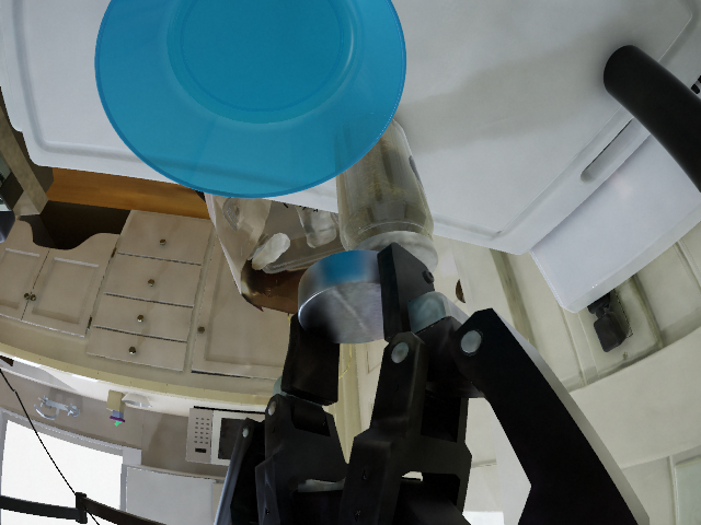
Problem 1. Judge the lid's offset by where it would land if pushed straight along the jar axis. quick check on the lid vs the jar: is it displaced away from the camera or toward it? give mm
toward the camera, 4.1 mm
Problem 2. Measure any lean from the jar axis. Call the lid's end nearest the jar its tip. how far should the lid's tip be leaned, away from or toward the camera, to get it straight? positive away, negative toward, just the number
-7°
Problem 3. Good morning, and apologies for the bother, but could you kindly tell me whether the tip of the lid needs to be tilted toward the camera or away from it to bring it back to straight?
Toward
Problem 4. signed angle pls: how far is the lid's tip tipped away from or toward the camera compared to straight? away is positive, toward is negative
+7°
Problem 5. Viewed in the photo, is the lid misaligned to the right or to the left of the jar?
Left
